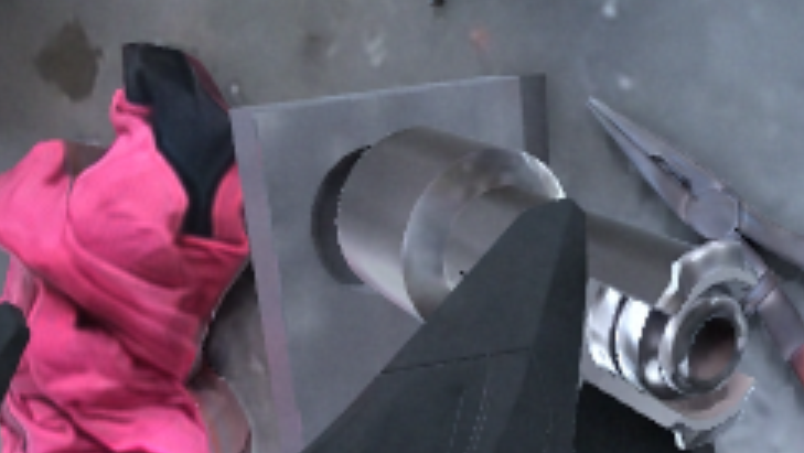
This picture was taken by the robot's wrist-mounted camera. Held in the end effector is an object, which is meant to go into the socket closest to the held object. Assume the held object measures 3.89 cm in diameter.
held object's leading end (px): [417, 212]
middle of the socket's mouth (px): [380, 219]
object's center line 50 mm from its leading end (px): [550, 273]
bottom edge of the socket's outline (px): [362, 292]
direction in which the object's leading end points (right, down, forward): [-0.54, -0.23, 0.81]
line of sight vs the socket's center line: 29°
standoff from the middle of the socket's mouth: 37.4 mm
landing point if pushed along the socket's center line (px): [343, 195]
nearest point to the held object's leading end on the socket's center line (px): [457, 240]
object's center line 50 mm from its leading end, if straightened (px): [561, 246]

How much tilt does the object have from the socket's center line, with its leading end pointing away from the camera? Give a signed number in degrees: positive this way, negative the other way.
+1

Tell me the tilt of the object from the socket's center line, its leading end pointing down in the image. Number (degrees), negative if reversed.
-6

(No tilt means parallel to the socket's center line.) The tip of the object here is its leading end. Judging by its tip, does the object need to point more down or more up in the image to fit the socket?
down

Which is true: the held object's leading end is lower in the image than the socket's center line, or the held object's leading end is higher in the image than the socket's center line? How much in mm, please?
higher, 3.8 mm

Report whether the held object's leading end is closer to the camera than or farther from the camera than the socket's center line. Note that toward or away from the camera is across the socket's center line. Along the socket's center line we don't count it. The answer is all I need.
closer

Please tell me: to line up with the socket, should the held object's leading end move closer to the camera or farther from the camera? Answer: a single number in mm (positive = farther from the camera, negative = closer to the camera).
+12.5
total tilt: 6°
